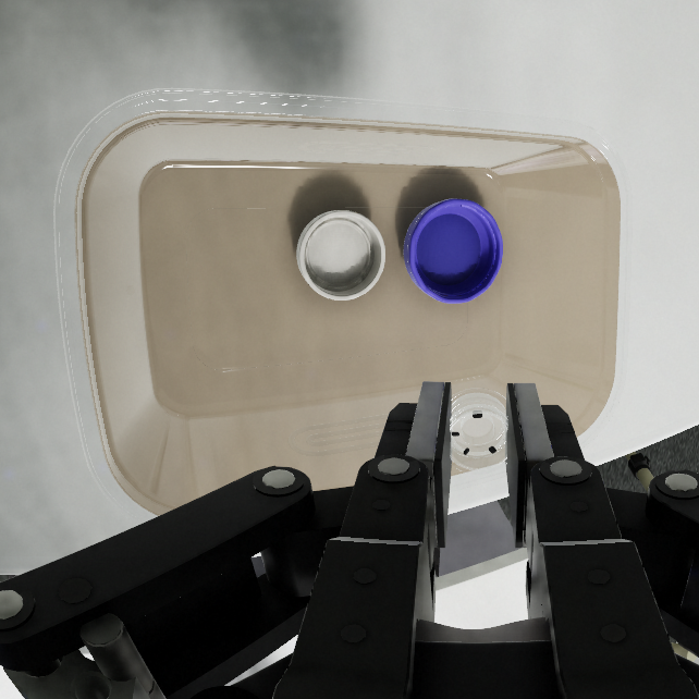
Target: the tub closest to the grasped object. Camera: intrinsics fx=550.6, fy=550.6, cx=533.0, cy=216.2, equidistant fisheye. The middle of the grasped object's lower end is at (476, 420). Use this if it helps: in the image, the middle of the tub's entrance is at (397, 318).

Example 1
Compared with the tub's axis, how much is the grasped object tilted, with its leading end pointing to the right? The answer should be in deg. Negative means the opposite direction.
26
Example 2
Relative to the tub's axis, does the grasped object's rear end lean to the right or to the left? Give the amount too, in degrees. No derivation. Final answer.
Left, 26 degrees
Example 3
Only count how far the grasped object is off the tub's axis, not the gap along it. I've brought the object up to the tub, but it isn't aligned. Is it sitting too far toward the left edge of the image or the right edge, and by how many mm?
The right edge, 11 mm
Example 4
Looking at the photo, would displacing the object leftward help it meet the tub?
Yes
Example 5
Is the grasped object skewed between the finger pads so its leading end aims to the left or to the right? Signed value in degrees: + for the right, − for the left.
-3
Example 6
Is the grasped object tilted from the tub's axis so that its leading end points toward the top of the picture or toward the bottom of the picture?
Up
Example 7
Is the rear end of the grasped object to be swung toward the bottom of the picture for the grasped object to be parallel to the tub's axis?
No
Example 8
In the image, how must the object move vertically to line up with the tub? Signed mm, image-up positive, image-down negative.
+23 mm
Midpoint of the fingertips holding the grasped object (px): (477, 420)
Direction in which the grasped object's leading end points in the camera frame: [-0.16, -0.09, 0.98]
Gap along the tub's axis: 22 mm
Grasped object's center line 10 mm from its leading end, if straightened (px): (497, 434)
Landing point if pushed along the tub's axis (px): (437, 393)
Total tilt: 27 degrees
